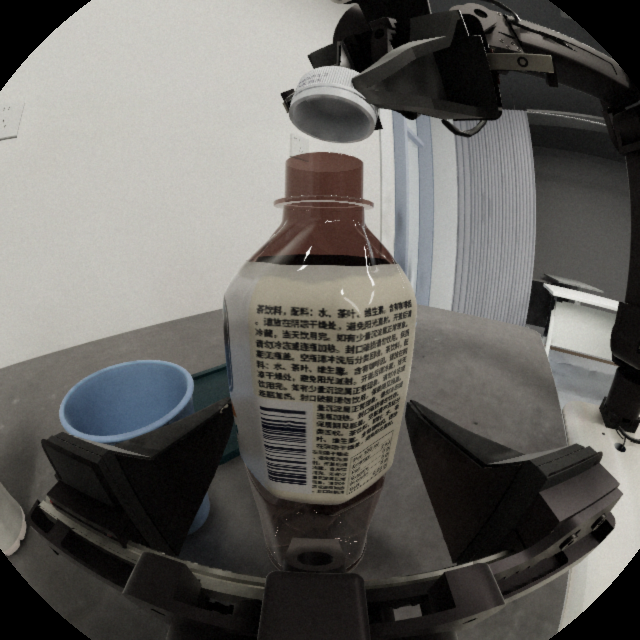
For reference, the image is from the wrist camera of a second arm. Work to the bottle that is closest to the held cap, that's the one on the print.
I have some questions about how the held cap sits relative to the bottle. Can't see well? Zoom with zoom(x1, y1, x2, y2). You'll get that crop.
zoom(250, 30, 400, 180)
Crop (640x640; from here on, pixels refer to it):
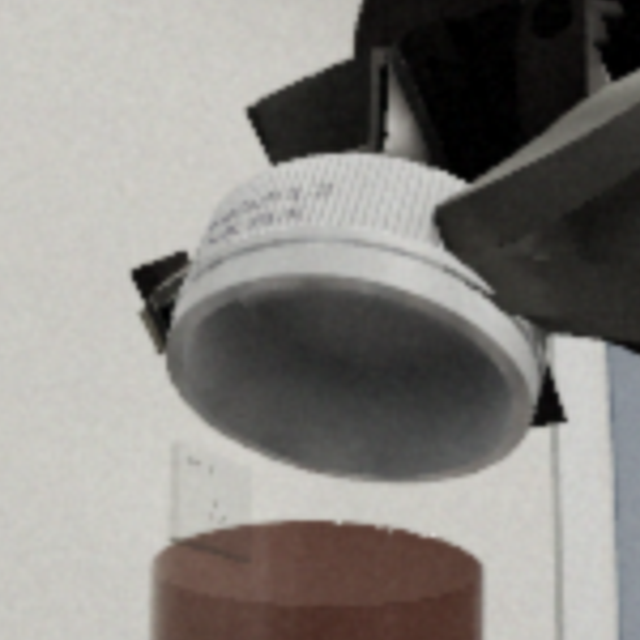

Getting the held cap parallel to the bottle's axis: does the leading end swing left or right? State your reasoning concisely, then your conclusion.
Leading end at (346, 391)
10 mm back along its center line: (368, 305)
If it were straight, that would be at (347, 291)
The difference has a component of 21.8 px right
At about 12.17 px/mm, that's 21.8 / 12.17 = 1.8 mm
Its top leans asin(1.8 / 10) = 10° that way, so its leading end points left
So: Right

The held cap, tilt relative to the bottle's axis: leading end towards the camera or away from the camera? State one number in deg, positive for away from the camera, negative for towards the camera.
-11

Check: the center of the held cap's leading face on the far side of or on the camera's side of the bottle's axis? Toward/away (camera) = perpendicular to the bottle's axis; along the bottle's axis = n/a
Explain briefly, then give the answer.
Leading end at (346, 391), bottle at (318, 567)
Gap along the axis ≈ 17.6 mm
Pushed straight on, it lands at (343, 587)
Its miss has a component of 18.7 px away from the camera
Scale that way ≈ 3.39 px/mm
Offset = 18.7 / 3.39 = 5.5 mm
So: Far side

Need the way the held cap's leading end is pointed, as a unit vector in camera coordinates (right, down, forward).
[-0.20, 0.97, 0.11]
